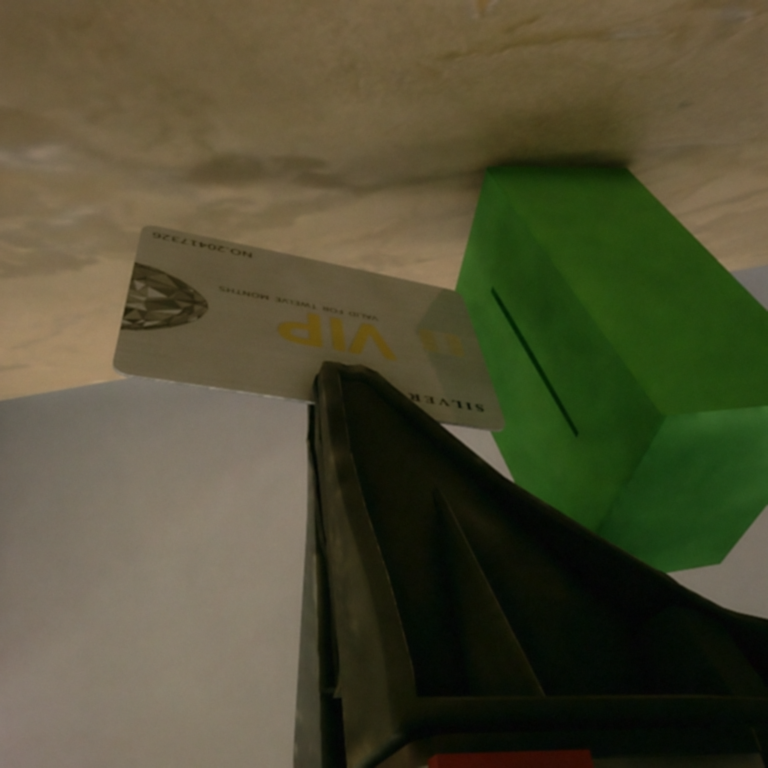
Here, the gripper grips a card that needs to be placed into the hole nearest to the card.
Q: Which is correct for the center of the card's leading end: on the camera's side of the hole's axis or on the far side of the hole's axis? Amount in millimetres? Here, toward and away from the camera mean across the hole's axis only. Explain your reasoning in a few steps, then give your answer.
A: Leading end at [481, 355], hole at [530, 354]
Gap along the axis ≈ 10.8 mm
Pushed straight in, it lands at [520, 352]
Its miss has a component of 10.1 px away from the camera
Scale that way ≈ 1.85 px/mm
Offset = 10.1 / 1.85 = 5.5 mm
=> far side, 5.5 mm
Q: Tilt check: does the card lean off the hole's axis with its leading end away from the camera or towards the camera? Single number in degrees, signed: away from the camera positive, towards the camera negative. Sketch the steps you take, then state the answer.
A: If it were straight, the card would be seen about 66° from end-on
It's seen about 65° from end-on
Its tail end leans 66 - 65 = 1° towards the camera, so its leading end points away from the camera
=> 1
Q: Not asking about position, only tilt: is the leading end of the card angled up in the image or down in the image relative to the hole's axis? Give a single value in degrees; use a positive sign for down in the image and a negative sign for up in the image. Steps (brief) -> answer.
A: Leading end at [481, 355]
50 mm back along its center line: [288, 319]
If it were straight, that would be at [285, 367]
The difference has a component of 47.9 px up in the image
At about 4.29 px/mm, that's 47.9 / 4.29 = 11.2 mm
Its tail end leans asin(11.2 / 50) = 13° that way, so its leading end points down in the image
=> 13
